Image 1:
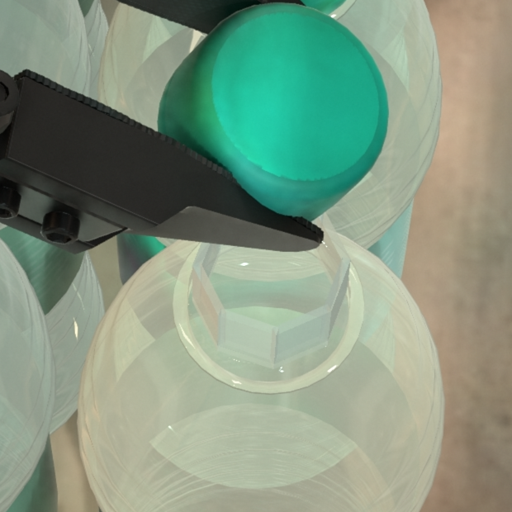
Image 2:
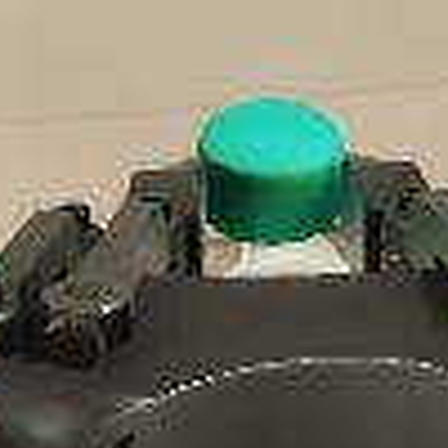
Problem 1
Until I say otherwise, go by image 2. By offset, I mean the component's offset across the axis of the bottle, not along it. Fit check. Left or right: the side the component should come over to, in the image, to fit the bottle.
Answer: Right

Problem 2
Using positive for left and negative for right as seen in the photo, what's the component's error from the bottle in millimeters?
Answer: +3.2 mm

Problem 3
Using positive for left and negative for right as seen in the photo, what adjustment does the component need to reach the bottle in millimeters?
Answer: -3.2 mm

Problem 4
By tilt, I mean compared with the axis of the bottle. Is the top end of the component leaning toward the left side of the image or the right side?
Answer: Right side

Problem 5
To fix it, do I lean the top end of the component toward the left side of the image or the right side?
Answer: Left side

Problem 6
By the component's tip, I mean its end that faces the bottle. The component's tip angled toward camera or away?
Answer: toward

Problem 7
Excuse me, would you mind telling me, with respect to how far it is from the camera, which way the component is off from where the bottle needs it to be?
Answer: Too near the camera

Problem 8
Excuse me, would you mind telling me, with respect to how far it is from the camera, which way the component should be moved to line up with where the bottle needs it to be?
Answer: Farther from the camera

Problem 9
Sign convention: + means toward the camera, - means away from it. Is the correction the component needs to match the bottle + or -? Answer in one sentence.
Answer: The correction is -.
